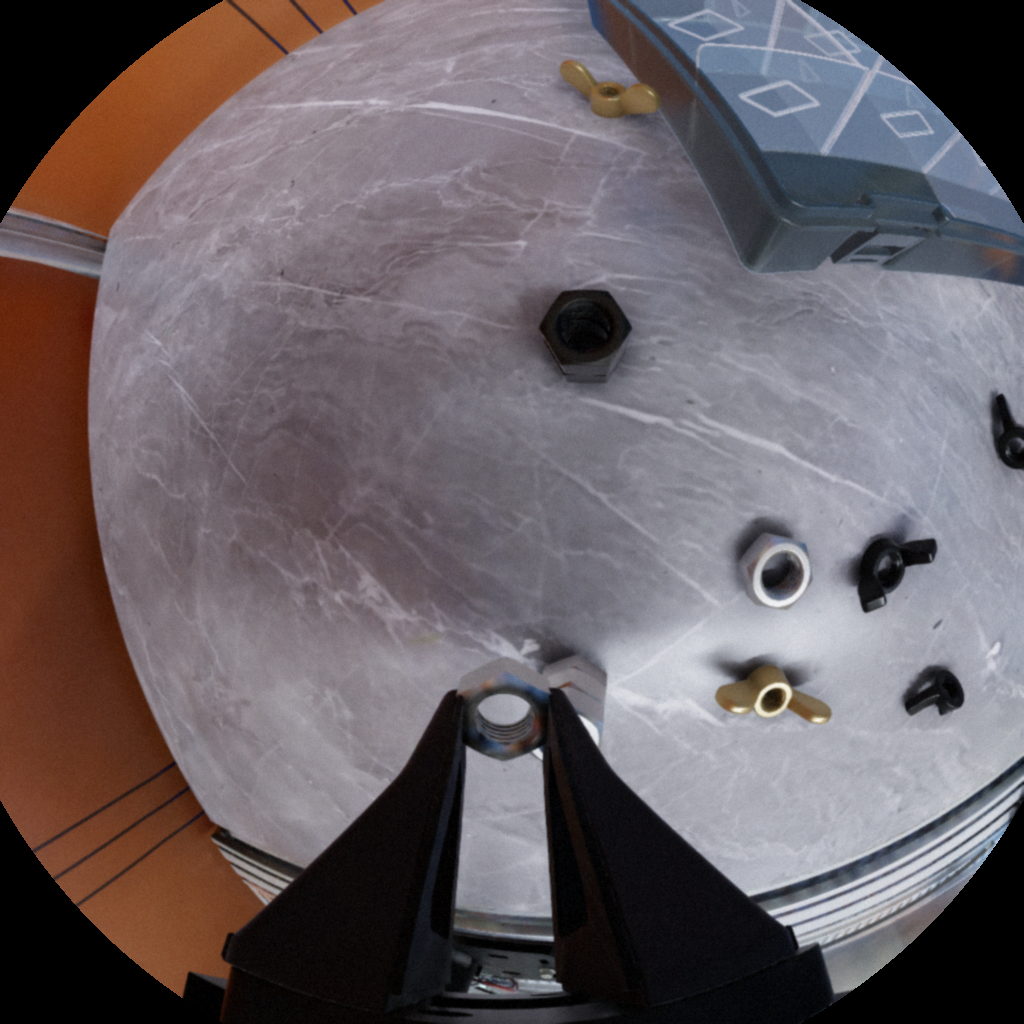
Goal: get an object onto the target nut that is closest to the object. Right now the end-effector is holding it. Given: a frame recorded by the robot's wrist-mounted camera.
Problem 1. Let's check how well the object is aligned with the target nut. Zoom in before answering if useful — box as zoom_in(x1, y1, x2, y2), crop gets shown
zoom_in(330, 550, 660, 880)
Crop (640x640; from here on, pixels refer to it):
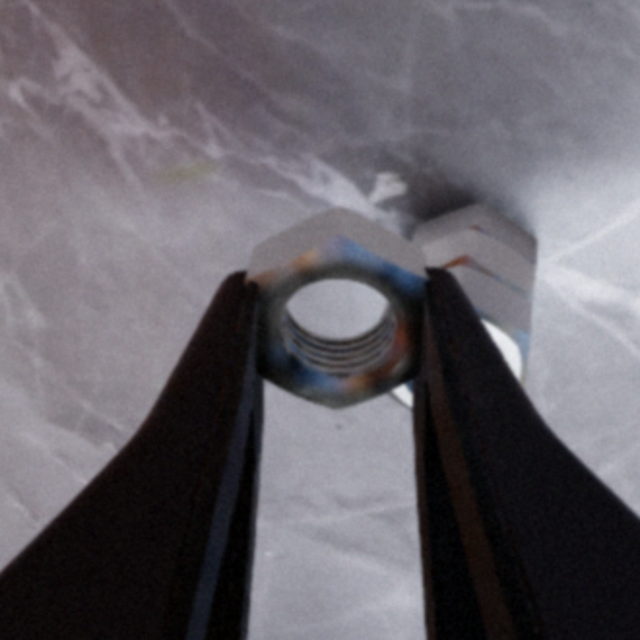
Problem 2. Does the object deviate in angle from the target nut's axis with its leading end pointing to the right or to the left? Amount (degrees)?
13.9° left
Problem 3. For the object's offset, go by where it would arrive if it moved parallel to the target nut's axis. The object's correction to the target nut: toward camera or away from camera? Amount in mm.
Away from camera, 14.6 mm.
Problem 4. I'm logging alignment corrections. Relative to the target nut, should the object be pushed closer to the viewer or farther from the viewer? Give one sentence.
It should be pushed farther from the viewer.
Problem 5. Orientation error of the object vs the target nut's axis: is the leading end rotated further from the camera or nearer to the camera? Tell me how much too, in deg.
8.3° further
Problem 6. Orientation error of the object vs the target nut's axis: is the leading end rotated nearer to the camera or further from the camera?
Further
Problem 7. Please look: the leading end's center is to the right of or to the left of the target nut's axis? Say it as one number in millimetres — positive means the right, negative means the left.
-19.3
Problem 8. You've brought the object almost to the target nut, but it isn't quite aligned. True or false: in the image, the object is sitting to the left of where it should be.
True
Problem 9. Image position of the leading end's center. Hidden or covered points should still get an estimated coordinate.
(337, 289)
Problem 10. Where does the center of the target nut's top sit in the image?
(449, 369)
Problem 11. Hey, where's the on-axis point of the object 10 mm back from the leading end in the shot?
(338, 324)
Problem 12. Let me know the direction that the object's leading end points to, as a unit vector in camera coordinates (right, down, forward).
[-0.03, -0.02, 1.00]
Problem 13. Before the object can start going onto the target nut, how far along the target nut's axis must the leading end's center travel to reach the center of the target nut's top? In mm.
8.8 mm
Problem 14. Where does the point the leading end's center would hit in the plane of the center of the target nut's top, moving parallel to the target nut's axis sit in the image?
(352, 259)
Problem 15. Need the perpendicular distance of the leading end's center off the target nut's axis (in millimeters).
24.2
